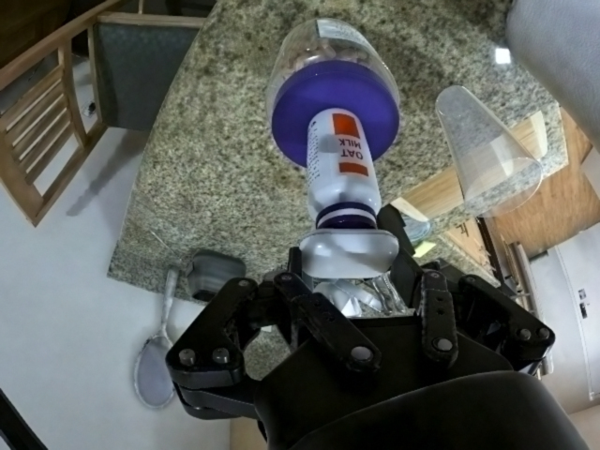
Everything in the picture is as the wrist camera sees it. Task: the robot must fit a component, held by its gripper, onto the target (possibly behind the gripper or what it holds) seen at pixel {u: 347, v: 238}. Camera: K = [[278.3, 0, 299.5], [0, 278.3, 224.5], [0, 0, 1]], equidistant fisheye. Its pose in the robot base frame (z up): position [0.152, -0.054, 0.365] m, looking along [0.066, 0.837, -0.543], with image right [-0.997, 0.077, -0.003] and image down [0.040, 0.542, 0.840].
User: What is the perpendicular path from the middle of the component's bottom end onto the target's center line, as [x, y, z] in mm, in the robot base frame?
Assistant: [-0.2, -2.5, 0.0]

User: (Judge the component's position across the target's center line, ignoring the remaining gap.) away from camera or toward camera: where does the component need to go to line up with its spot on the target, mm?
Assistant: toward camera, 2.4 mm

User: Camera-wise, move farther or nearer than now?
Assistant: Nearer

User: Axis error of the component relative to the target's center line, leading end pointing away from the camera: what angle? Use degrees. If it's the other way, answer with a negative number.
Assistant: 1

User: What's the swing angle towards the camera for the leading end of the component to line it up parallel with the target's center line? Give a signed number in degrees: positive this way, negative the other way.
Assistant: 1

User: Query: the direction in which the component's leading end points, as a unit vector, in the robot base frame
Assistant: [-0.02, 0.01, -1.00]
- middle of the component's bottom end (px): (346, 242)
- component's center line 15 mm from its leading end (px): (348, 263)
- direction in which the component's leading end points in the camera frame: [0.02, -0.83, 0.55]
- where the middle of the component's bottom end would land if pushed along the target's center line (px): (346, 240)
